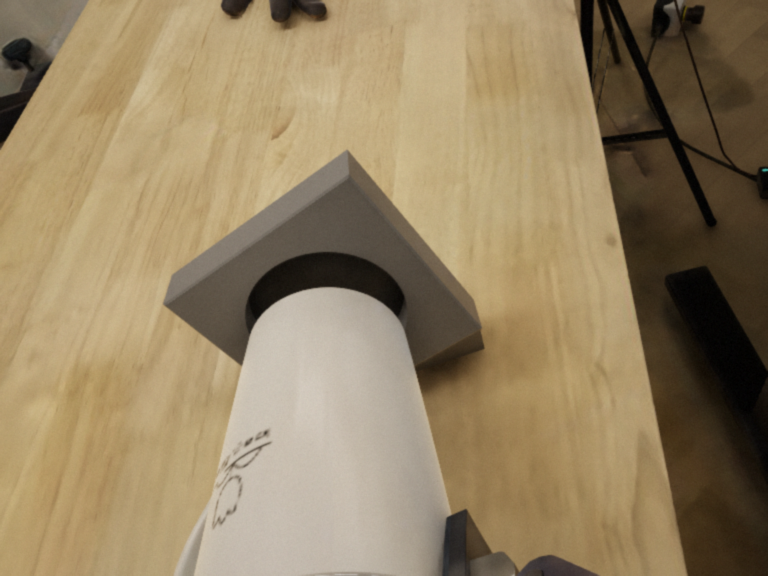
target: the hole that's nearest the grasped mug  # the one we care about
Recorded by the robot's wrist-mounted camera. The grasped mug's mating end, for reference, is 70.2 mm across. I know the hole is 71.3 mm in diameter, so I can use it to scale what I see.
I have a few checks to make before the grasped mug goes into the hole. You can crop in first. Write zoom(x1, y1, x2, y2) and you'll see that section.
zoom(70, 106, 540, 576)
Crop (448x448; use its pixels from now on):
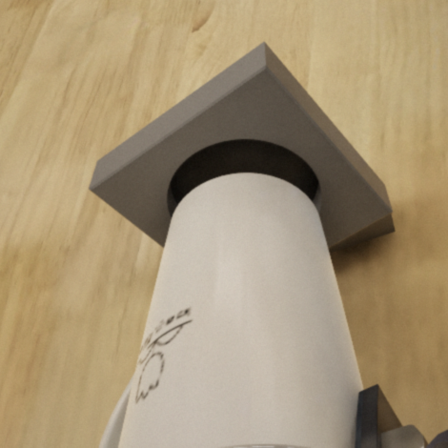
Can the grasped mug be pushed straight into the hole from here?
No. Move the grasped mug 8 mm toward the camera. Then push it straight in.
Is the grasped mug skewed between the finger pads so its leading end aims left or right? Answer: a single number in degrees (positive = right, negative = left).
3
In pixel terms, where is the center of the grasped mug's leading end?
(246, 227)
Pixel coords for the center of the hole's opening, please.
(245, 202)
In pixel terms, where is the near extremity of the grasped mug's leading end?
(245, 170)
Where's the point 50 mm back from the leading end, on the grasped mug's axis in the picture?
(247, 314)
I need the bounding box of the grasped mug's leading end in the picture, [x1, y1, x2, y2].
[173, 170, 318, 277]
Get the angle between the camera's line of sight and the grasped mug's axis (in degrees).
43°
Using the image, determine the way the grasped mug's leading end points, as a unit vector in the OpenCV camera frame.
[-0.08, -0.61, 0.79]
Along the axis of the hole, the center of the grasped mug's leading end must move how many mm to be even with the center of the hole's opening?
8 mm
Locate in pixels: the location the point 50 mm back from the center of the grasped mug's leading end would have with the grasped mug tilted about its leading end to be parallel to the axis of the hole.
(247, 313)
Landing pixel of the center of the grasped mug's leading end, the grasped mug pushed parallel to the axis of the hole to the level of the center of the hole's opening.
(246, 215)
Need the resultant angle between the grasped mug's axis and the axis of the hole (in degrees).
0°
